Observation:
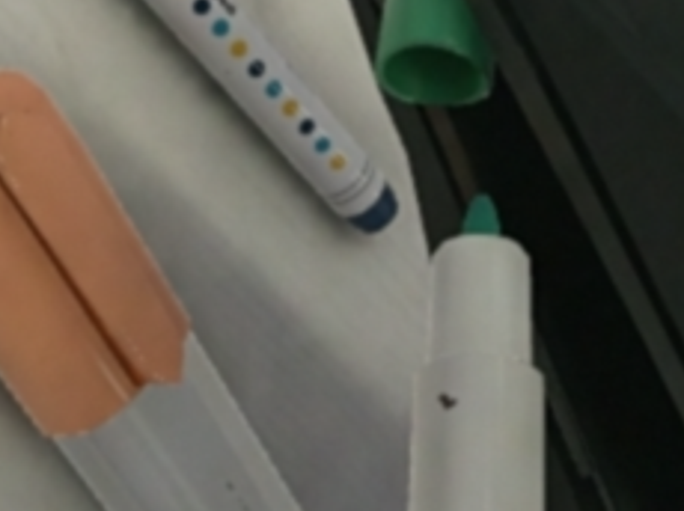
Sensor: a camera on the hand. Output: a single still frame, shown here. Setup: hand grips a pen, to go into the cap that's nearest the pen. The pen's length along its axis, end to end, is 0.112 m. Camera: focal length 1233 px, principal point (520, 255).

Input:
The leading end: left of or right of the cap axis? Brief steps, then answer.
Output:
Leading end at (481, 195), cap at (432, 76)
Gap along the axis ≈ 12.3 mm
Pushed straight in, it lands at (492, 92)
Its miss has a component of 62.2 px right
Scale that way ≈ 9.82 px/mm
Offset = 62.2 / 9.82 = 6.3 mm
Answer: Right
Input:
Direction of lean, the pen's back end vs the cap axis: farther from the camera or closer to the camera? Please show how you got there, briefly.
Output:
If it were straight, the pen would be seen about 61° from end-on
It's seen about 63° from end-on
Its back end leans 63 - 61 = 2° farther from the camera, so its leading end points closer to the camera
Answer: Farther
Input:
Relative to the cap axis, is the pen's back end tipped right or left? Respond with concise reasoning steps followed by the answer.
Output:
Leading end at (481, 195)
20 mm back along its center line: (478, 390)
If it were straight, that would be at (461, 386)
The difference has a component of 17.6 px right
At about 10.96 px/mm, that's 17.6 / 10.96 = 1.6 mm
Its back end leans asin(1.6 / 20) = 5° that way, so its leading end points left
Answer: Right
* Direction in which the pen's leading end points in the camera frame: [0.00, -0.91, 0.41]
